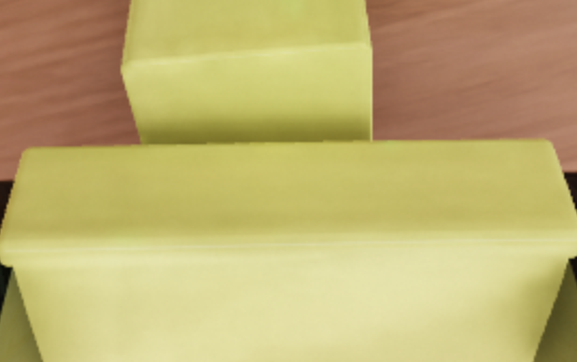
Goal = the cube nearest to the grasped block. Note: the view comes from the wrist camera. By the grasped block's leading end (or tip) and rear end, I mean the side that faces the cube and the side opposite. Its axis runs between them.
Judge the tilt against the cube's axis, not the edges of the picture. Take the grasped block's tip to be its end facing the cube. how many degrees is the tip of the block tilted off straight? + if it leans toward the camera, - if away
-3.9°

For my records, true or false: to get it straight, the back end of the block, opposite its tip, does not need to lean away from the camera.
False

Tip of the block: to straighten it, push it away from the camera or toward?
Toward

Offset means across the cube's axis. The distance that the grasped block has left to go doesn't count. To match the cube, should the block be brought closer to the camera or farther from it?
Closer

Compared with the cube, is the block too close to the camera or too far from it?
Too far

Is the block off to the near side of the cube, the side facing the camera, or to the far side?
far

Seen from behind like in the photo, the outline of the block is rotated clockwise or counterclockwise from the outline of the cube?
clockwise

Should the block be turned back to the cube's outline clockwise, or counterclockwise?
counterclockwise

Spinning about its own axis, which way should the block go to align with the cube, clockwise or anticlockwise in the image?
It should go anticlockwise.

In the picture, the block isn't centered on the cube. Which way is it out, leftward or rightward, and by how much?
Rightward, 4 mm

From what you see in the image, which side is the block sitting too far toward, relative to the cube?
The right

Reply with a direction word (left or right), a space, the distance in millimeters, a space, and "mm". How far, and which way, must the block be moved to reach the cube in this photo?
left 4 mm
